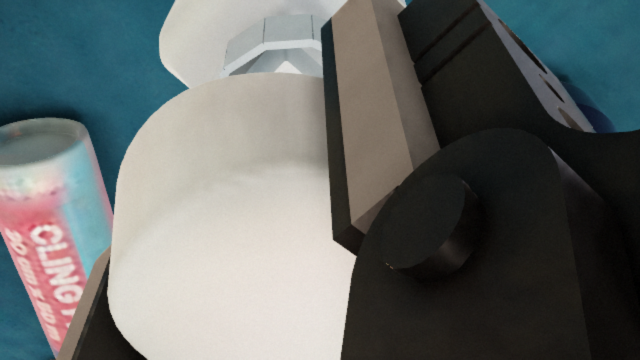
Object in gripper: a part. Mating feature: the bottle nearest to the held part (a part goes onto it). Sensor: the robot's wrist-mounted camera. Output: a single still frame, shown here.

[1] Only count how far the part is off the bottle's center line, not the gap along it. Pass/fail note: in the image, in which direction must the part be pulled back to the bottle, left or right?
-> Right

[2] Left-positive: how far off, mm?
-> 2.7 mm

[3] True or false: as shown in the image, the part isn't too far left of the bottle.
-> False

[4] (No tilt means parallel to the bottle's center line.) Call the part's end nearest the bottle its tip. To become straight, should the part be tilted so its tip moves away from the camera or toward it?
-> It should be tilted so its tip moves away from the camera.

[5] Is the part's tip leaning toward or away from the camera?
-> It's leaning toward the camera.

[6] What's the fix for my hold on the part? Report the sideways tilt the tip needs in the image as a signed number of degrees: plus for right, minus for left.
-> 7°

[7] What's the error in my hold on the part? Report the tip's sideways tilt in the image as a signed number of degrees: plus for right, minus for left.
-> -7°

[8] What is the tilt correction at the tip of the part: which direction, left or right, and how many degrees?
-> Right, 7°

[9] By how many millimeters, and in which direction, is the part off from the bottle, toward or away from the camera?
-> 14.8 mm toward the camera

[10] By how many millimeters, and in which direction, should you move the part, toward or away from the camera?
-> 14.8 mm away from the camera

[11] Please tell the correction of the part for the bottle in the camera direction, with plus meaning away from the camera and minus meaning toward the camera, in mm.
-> +14.8 mm
